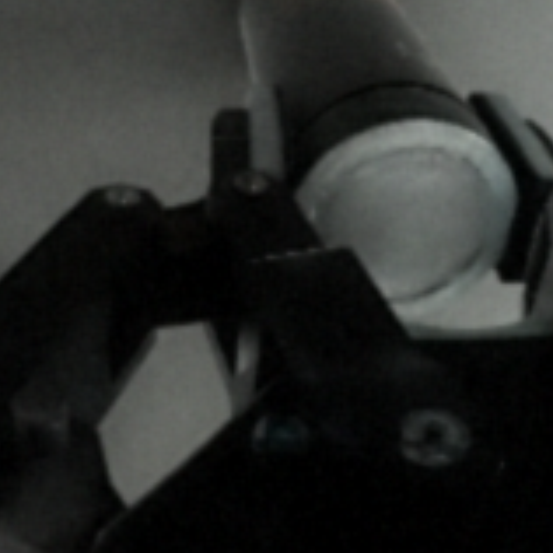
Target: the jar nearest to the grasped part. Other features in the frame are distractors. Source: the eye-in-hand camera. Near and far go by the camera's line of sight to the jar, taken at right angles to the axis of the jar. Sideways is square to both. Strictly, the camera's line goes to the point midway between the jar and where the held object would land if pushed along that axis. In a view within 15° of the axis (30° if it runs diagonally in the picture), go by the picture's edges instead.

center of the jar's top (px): (386, 180)
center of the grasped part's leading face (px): (388, 189)
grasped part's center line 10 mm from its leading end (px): (399, 220)
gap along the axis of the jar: 2.9 mm
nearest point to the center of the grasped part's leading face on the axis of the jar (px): (390, 189)
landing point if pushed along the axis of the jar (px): (384, 180)
